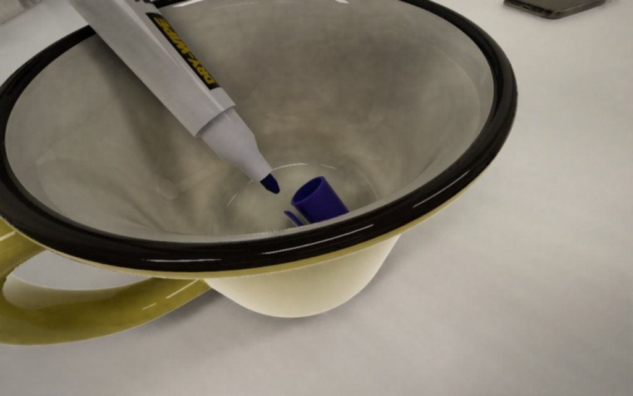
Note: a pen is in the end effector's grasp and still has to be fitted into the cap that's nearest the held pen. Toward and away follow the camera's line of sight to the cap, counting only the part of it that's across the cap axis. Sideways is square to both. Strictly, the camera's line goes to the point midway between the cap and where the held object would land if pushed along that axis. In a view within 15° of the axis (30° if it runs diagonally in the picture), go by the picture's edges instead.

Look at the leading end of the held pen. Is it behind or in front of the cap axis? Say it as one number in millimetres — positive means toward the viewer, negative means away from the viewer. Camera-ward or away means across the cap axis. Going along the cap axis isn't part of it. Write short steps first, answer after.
Leading end at (278, 193), cap at (306, 189)
Gap along the axis ≈ 6.7 mm
Pushed straight in, it lands at (291, 207)
Its miss has a component of 2.9 px toward the viewer
Scale that way ≈ 0.89 px/mm
Offset = 2.9 / 0.89 = 3.3 mm
Answer: 3.3

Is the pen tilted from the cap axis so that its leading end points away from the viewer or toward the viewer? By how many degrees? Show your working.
If it were straight, the pen would be seen about 76° from end-on
It's seen about 76° from end-on
Its tail end leans 76 - 76 = 0°
Answer: 0°

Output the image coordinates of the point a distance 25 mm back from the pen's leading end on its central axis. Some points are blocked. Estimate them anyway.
(224, 131)

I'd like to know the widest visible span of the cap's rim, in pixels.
36

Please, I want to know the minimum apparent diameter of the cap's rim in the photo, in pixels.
11

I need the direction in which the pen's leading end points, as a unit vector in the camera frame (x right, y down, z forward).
[0.58, 0.73, 0.36]

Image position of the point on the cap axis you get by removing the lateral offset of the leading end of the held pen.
(295, 176)
